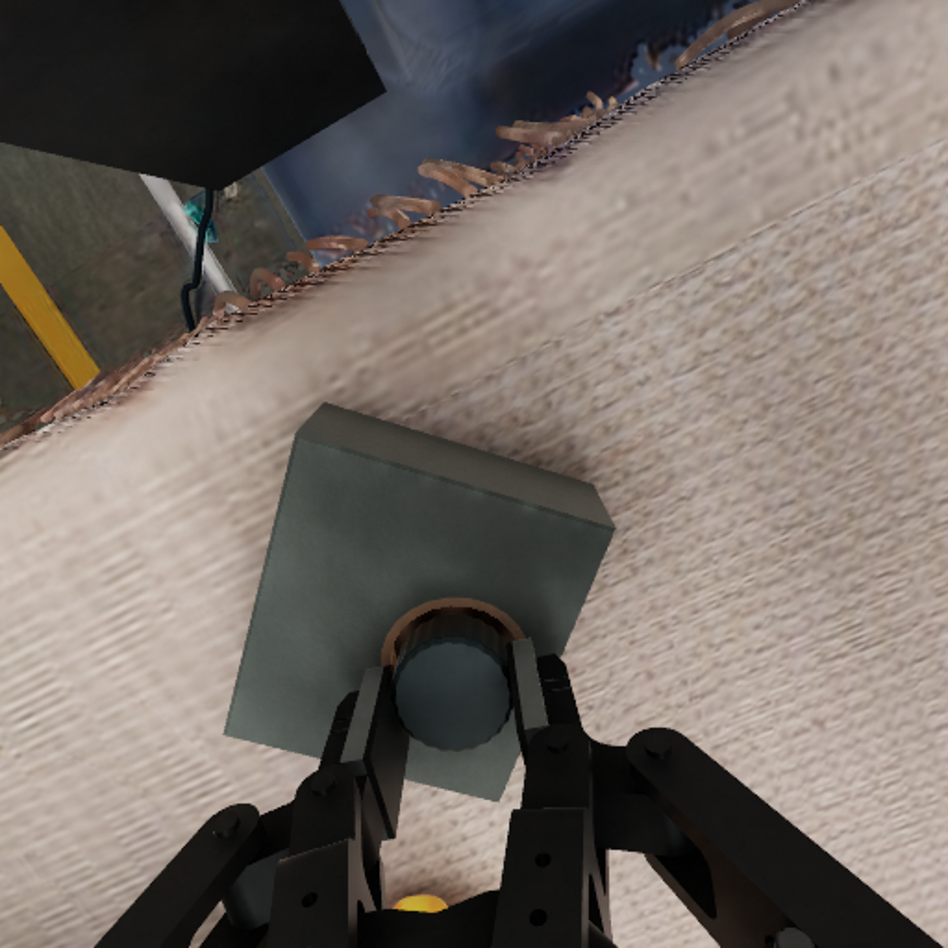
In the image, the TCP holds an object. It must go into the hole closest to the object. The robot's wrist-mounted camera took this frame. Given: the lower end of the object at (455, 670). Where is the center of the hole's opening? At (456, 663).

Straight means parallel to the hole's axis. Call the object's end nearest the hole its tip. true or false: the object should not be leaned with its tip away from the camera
true

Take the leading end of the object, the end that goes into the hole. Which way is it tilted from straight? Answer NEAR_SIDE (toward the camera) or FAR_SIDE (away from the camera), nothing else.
FAR_SIDE
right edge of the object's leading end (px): (514, 672)
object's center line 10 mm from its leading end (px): (453, 687)
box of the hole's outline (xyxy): [390, 606, 521, 717]
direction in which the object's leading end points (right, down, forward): [0.02, -0.15, 0.99]
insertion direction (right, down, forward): [-0.01, -0.33, 0.94]
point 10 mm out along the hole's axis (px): (455, 686)
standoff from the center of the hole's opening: 3.3 mm
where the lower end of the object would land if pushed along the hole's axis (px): (455, 662)
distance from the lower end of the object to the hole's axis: 0.4 mm
